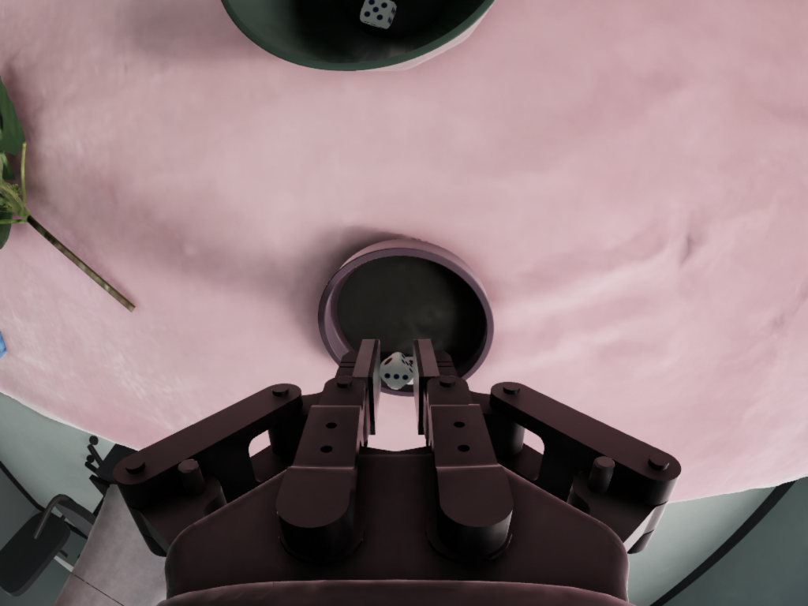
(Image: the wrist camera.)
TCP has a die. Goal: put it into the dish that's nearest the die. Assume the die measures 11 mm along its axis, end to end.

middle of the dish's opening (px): (404, 331)
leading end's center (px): (396, 365)
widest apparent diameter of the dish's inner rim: 163 px
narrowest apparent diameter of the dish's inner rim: 134 px
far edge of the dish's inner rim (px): (391, 390)
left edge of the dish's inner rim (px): (324, 314)
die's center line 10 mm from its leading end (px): (396, 375)
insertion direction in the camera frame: [0.12, -0.50, 0.86]
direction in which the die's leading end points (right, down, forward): [0.00, -0.27, 0.96]
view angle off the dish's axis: 35°
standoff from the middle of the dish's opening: 23.8 mm
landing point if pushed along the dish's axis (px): (403, 333)
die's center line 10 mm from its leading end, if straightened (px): (393, 381)
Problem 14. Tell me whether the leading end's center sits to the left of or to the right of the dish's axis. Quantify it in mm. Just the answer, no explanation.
left, 0.1 mm
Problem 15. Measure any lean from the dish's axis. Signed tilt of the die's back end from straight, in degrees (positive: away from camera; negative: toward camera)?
-16°
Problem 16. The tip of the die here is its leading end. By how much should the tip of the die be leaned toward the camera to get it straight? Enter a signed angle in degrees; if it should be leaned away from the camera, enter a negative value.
16°
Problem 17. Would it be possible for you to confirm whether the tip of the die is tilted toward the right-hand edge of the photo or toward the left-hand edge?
It is tilted toward the left-hand edge.
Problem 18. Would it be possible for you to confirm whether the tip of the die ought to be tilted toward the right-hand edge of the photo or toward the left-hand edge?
It ought to be tilted toward the right-hand edge.
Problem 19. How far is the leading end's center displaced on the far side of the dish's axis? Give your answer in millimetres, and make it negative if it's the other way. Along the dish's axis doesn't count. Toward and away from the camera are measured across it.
0.8
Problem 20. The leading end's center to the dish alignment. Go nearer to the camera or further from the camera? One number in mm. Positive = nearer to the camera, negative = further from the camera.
0.8
